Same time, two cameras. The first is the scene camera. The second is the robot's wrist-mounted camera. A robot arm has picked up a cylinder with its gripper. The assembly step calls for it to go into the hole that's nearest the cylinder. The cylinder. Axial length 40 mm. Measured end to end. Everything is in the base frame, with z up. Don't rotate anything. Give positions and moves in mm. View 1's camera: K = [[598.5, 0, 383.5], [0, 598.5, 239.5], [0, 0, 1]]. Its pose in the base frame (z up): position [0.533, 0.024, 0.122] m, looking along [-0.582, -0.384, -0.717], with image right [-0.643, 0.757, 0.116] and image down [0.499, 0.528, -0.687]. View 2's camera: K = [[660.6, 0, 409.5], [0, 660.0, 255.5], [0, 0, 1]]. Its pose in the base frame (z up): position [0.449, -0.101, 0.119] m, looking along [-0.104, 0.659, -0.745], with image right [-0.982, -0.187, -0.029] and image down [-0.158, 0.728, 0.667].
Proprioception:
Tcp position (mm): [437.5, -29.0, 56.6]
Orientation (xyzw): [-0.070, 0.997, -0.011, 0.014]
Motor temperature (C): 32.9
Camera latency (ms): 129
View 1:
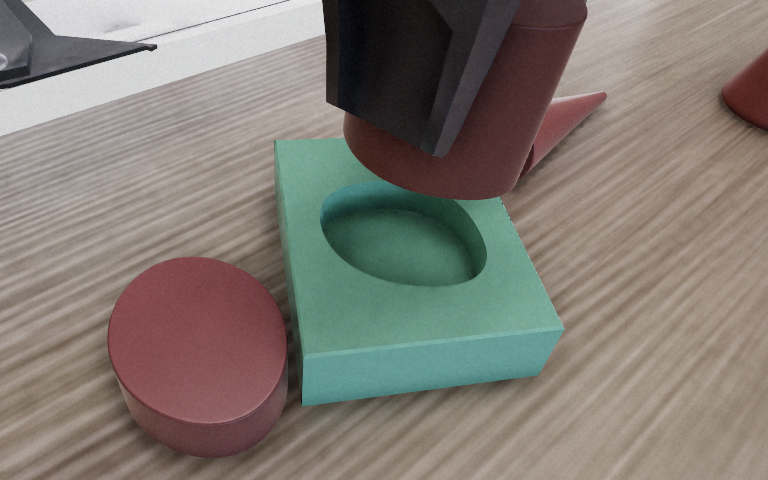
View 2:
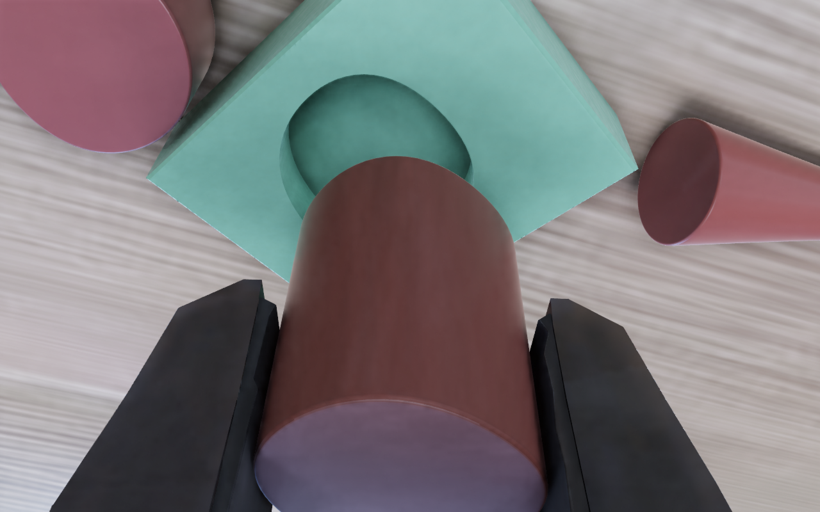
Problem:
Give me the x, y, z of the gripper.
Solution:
[437.5, -29.0, 56.6]
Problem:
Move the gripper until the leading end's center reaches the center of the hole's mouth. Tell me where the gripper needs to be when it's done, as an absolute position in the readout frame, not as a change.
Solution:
[443.8, -27.8, 36.0]
